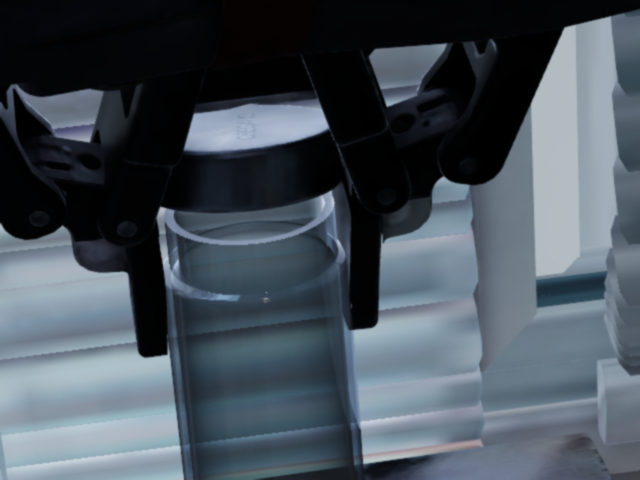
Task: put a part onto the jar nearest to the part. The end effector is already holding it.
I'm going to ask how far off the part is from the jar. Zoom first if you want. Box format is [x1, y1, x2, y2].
[40, 80, 390, 430]
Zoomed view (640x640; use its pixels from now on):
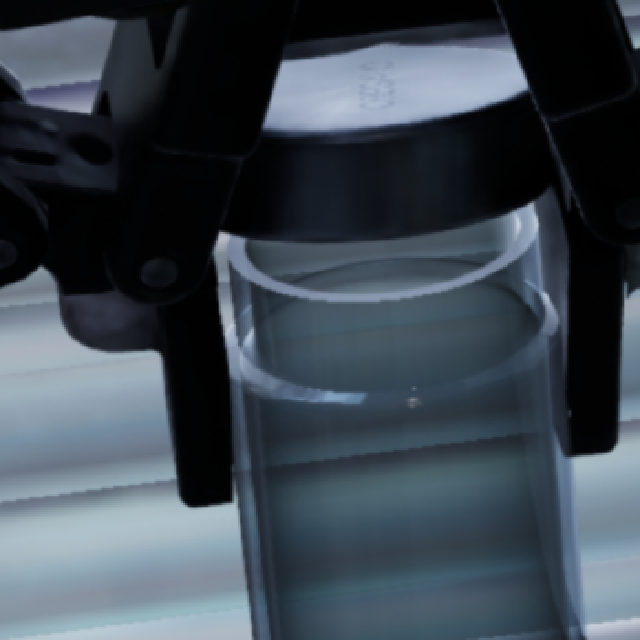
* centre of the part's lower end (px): (373, 193)
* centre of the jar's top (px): (382, 234)
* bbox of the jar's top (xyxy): [228, 171, 537, 301]
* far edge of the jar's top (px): (376, 172)
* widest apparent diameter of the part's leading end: 361 px
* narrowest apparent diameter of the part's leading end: 92 px
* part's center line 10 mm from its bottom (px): (366, 115)
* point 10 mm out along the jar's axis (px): (375, 159)
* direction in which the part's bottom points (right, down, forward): [0.08, 0.96, 0.28]
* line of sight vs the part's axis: 75°
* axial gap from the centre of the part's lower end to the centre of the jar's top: 4 mm
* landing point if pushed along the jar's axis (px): (376, 223)
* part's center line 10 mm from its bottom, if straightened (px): (366, 119)
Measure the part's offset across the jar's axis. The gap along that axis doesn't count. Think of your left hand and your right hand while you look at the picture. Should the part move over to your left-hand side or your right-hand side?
It should move over to the right-hand side.
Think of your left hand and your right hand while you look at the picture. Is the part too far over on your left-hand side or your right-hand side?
It's too far over on the left-hand side.
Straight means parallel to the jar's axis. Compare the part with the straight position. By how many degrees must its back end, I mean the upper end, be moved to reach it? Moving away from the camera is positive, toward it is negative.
-9°
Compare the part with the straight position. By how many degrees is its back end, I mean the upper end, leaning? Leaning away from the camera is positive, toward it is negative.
+9°
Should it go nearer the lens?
Yes
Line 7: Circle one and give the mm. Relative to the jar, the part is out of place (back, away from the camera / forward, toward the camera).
Back, away from the camera, 3 mm
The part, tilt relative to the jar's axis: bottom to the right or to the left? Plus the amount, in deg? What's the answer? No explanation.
0°
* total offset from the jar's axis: 3 mm
